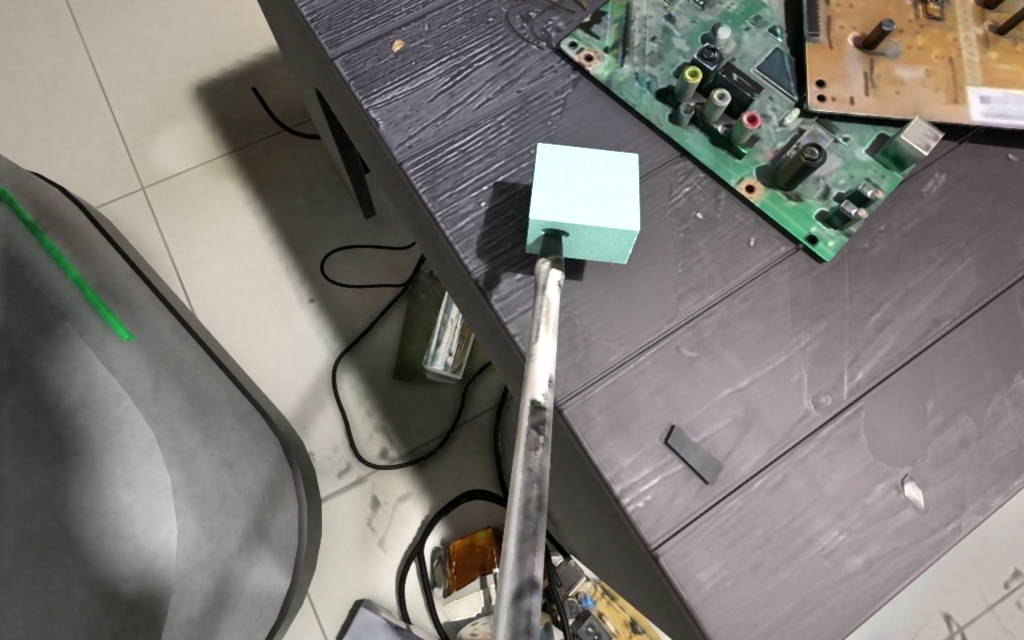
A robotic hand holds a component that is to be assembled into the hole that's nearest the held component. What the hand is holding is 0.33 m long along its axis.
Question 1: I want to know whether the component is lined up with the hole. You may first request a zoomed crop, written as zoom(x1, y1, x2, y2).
zoom(510, 190, 610, 290)
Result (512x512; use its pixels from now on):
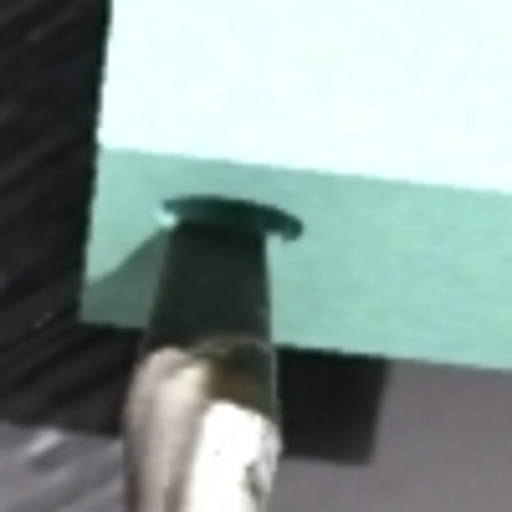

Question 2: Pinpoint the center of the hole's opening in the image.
[229, 221]

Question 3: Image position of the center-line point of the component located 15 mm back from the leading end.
[208, 349]

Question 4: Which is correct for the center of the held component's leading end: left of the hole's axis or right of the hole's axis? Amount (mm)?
0.6 mm left

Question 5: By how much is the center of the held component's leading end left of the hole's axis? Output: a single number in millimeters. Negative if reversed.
0.6

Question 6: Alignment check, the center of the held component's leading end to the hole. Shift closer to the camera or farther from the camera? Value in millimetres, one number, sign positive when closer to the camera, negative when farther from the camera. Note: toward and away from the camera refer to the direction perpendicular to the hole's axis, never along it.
-0.1

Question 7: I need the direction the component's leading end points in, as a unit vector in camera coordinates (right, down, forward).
[0.11, -0.61, 0.79]

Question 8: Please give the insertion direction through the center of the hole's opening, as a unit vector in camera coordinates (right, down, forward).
[0.10, -0.86, 0.50]

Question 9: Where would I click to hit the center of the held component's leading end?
[219, 230]

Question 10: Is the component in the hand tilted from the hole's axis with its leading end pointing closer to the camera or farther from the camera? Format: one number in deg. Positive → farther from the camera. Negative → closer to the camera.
22

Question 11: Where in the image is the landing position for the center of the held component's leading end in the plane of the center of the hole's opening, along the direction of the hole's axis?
[220, 219]

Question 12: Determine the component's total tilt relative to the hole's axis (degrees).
22
